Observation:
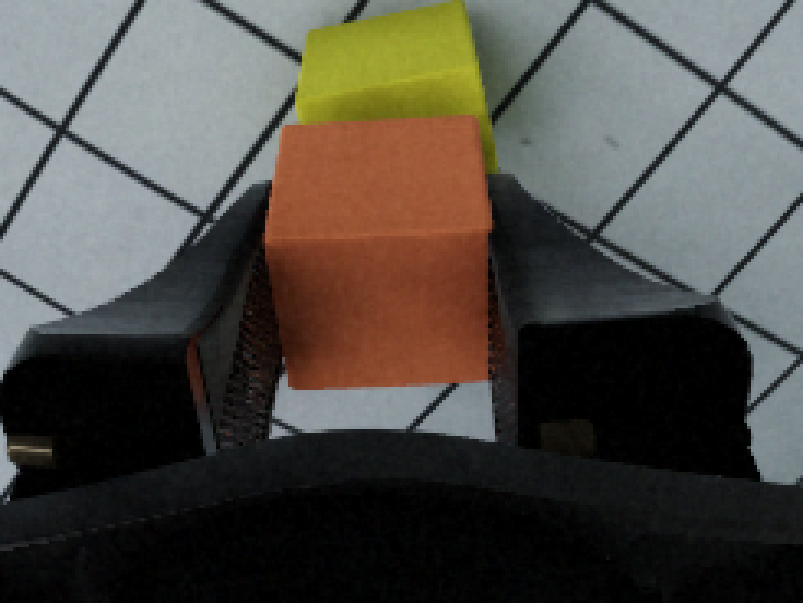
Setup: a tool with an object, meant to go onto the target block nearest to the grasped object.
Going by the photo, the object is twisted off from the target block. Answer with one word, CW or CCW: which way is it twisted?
CW
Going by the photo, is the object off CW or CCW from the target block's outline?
It's off 9° CW.
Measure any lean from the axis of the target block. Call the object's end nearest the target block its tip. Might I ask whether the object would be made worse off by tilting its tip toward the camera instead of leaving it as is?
Yes
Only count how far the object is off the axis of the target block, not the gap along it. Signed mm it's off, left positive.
4 mm
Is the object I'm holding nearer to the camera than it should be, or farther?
It's farther than it should be.
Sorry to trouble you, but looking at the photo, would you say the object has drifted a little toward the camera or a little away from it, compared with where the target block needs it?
away
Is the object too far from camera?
Yes
